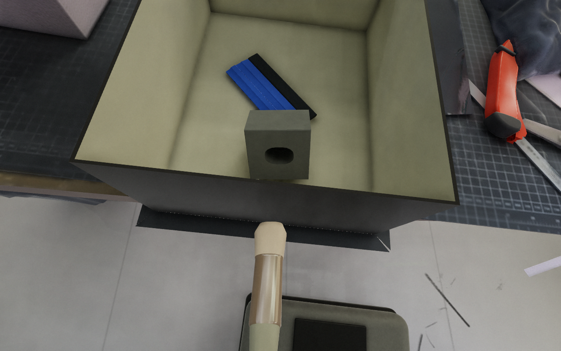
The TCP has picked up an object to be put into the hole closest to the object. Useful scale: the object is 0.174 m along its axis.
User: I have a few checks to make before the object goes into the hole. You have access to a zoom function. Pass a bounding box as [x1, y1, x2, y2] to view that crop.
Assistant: [90, 61, 380, 351]
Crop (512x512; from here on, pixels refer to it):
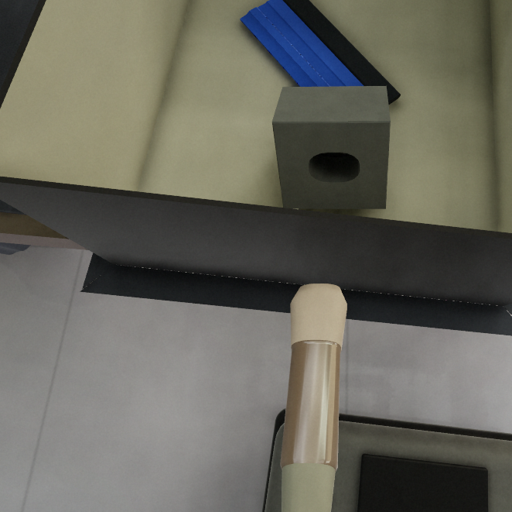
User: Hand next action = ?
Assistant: Shift the object 6.4 mm further from the camera. Then push it straight in.
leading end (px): (319, 289)
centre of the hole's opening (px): (334, 167)
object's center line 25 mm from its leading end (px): (315, 366)
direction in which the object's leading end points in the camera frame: [0.02, -0.62, 0.79]
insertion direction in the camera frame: [0.04, -0.63, 0.78]
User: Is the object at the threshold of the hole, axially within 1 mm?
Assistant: no
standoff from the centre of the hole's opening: 72.6 mm
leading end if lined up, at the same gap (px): (324, 304)
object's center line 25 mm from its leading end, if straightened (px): (313, 367)
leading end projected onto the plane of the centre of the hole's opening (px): (331, 154)
